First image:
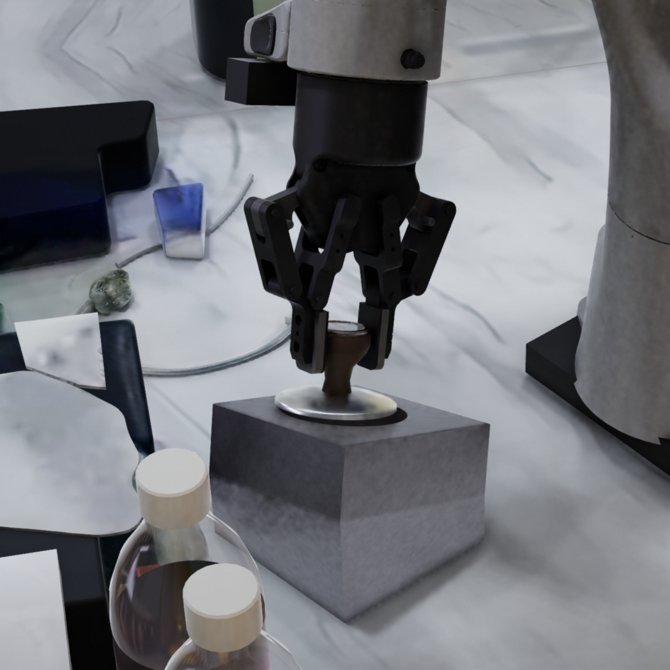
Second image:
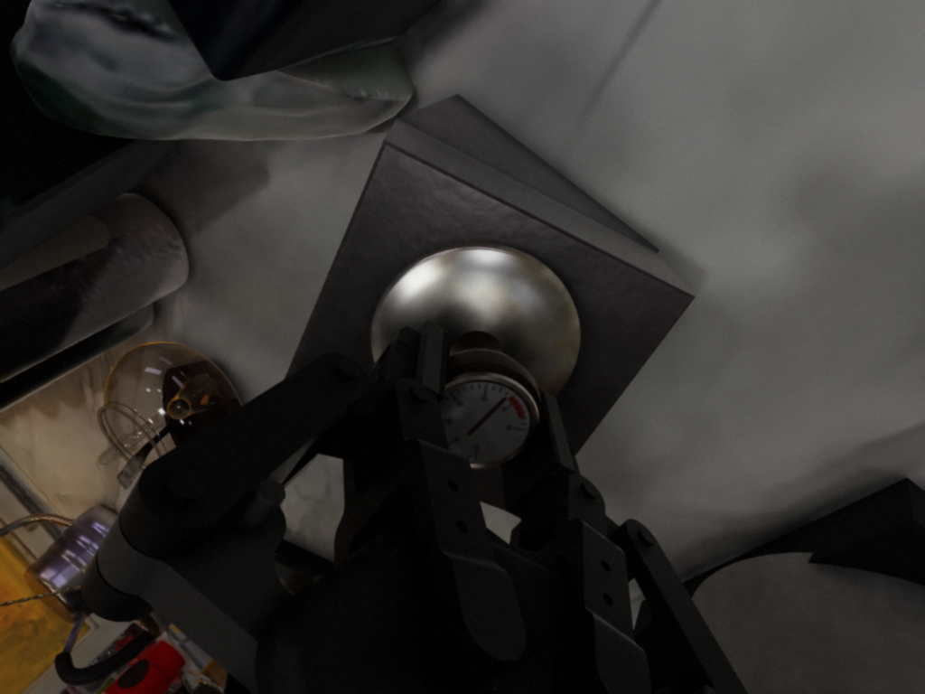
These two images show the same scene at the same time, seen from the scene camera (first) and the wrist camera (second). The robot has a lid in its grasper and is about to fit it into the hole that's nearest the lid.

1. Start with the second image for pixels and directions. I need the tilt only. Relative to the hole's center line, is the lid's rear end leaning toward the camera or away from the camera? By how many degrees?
0°
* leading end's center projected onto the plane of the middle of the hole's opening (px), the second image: (475, 337)
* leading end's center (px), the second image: (475, 341)
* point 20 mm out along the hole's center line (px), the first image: (345, 378)
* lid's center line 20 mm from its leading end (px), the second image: (477, 371)
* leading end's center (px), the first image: (335, 405)
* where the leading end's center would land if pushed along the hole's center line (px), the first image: (335, 409)
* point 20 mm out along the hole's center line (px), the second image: (476, 380)

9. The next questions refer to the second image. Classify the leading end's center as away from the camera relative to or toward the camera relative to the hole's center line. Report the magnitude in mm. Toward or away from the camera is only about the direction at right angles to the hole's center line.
5.0 mm toward

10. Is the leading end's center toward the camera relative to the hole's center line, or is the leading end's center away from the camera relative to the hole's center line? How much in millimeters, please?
5.0 mm toward
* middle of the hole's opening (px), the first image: (343, 411)
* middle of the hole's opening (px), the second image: (475, 350)

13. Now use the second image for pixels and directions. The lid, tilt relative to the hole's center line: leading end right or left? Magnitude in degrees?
0°
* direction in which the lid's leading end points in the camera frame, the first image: [-0.07, 0.98, 0.20]

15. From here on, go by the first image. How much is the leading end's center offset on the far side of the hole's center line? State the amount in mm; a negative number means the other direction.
1.8
